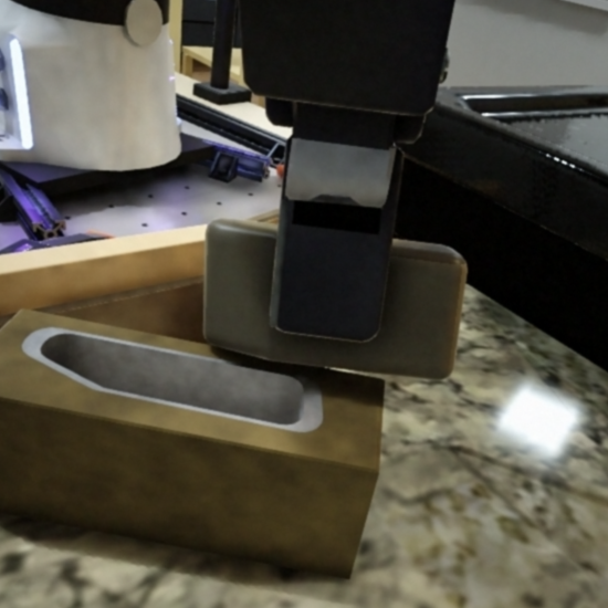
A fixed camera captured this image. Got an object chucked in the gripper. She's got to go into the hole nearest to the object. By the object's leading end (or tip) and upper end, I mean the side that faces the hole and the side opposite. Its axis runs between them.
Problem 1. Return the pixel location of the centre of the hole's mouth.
[171, 377]

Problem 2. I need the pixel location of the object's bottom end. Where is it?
[324, 359]

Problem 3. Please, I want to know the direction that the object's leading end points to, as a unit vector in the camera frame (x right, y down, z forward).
[-0.10, 0.95, 0.29]

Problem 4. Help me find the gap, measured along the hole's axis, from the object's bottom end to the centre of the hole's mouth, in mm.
3.6

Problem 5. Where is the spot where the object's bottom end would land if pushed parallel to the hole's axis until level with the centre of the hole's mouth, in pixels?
[322, 373]

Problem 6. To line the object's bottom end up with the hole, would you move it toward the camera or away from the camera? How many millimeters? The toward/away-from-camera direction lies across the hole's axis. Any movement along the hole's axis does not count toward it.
6.7 mm toward

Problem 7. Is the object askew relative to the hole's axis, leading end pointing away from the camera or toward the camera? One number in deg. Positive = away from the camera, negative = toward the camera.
-14.7

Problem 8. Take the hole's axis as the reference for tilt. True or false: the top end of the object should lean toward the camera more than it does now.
True

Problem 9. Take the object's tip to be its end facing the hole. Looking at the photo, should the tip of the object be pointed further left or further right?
It should be pointed further left.

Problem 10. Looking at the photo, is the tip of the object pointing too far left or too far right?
It's pointing too far right.

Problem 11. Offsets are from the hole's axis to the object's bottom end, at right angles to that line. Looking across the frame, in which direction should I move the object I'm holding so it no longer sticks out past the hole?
To the left.
